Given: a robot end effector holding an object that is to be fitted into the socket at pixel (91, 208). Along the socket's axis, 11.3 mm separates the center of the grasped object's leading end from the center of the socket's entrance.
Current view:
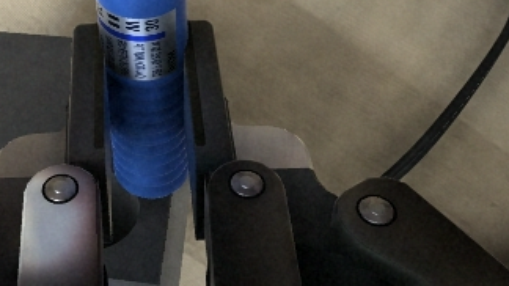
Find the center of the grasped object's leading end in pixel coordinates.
x=151, y=167
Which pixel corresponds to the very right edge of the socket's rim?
x=139, y=204
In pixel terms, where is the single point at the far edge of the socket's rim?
x=89, y=169
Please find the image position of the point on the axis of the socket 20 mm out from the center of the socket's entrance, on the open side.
x=85, y=150
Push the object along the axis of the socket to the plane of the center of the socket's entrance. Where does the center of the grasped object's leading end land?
x=153, y=199
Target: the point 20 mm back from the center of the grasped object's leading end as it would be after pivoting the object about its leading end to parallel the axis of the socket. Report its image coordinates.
x=148, y=105
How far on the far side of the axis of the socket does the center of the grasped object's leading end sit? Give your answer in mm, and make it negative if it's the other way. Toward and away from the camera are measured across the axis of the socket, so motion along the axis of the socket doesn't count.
1.0
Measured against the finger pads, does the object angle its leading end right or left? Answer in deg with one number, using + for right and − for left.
1
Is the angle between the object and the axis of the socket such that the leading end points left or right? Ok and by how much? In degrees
Right, 1°
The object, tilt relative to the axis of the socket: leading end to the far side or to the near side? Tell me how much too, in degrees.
Far side, 2°
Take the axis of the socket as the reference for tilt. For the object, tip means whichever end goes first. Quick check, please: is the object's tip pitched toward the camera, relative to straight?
No
